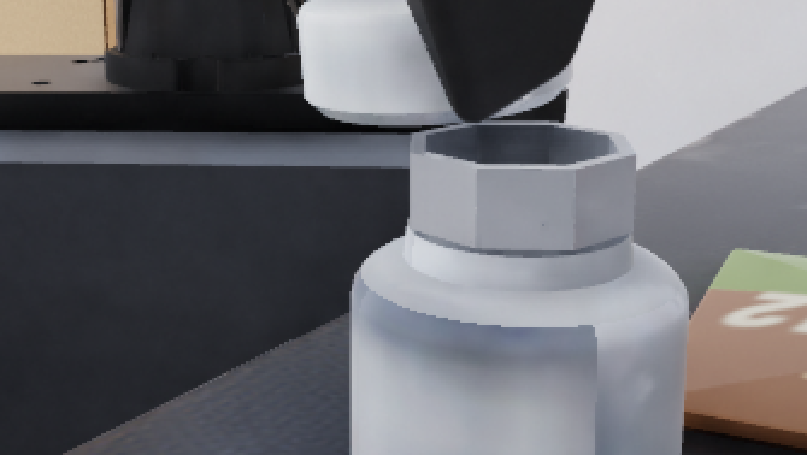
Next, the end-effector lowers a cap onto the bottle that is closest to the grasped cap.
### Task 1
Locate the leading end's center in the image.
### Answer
[437, 98]
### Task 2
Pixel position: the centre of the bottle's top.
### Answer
[518, 143]
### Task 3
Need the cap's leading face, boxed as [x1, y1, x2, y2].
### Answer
[306, 72, 572, 129]
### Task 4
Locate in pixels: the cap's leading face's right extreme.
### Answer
[573, 89]
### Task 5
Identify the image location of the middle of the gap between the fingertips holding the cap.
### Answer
[437, 71]
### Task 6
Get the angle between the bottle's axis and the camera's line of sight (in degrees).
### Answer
77°
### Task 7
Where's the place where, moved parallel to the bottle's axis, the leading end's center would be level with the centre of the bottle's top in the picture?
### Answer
[437, 123]
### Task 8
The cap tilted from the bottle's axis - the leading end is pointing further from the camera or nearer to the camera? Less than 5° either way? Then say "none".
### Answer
none
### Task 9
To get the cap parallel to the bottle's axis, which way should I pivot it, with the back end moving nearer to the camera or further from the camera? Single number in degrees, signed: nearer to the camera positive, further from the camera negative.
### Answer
-1
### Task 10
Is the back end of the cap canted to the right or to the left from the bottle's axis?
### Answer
left
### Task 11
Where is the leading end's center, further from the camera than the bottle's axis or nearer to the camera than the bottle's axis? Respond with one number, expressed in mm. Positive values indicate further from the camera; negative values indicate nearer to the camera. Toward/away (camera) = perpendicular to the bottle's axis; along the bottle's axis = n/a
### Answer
8.9
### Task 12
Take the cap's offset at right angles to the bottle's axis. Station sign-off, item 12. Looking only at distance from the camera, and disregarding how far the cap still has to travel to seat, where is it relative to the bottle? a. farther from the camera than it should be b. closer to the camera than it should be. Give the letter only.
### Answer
a
